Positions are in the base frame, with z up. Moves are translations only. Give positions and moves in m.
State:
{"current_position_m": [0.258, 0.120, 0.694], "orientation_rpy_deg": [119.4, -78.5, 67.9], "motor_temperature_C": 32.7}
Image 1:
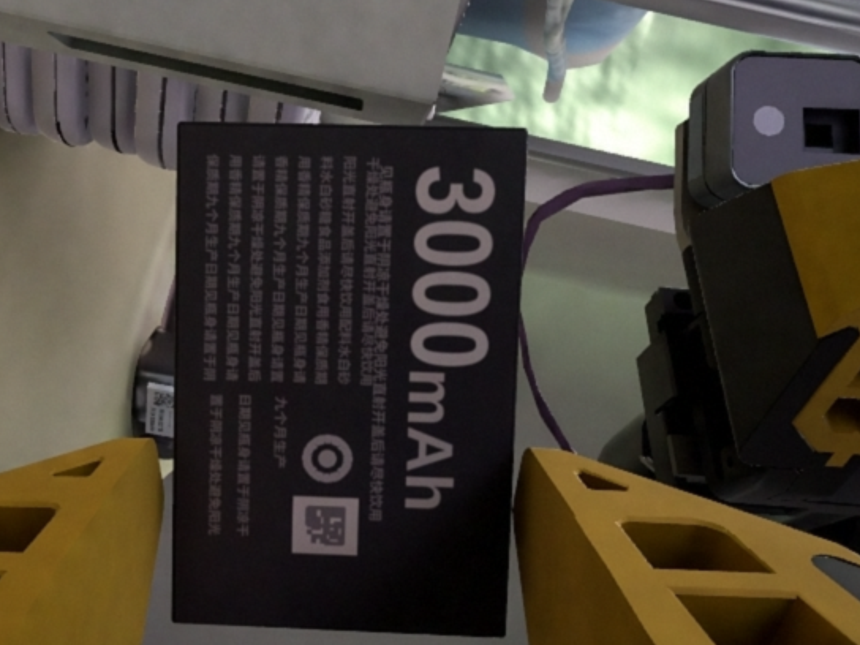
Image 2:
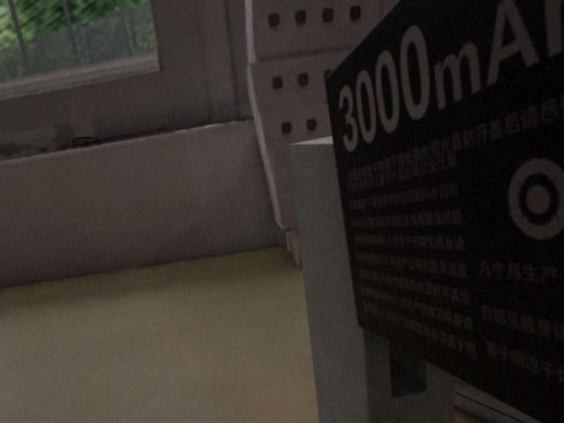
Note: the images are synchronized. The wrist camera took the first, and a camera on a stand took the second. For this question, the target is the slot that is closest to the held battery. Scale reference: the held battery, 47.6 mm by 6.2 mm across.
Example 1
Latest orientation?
[119.4, -78.5, 67.9]
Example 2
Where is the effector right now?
[0.258, 0.120, 0.694]
